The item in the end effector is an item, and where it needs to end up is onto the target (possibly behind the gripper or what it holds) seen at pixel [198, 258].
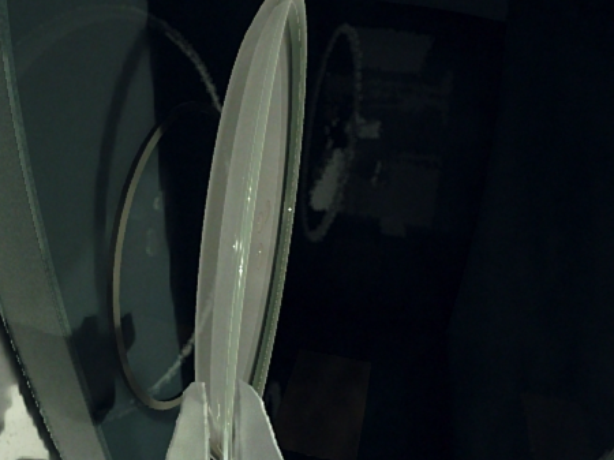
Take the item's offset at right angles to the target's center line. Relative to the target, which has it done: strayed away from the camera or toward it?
away
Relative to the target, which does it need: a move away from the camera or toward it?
toward
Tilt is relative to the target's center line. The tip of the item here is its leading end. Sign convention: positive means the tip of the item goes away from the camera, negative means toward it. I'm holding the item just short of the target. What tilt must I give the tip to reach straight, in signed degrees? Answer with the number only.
8
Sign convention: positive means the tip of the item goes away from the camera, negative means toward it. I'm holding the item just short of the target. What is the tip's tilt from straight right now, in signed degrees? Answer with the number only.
-8
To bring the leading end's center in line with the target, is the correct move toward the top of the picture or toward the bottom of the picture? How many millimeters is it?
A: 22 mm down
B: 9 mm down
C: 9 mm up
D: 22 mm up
A
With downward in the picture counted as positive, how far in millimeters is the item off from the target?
-22 mm
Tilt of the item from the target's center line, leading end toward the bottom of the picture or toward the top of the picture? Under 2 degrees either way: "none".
none
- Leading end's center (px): (252, 229)
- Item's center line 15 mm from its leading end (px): (277, 232)
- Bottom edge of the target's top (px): (181, 403)
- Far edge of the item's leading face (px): (270, 237)
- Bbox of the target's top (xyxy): [113, 101, 244, 409]
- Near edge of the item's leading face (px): (203, 206)
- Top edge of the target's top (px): (217, 109)
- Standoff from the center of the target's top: 29 mm
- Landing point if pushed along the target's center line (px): (207, 223)
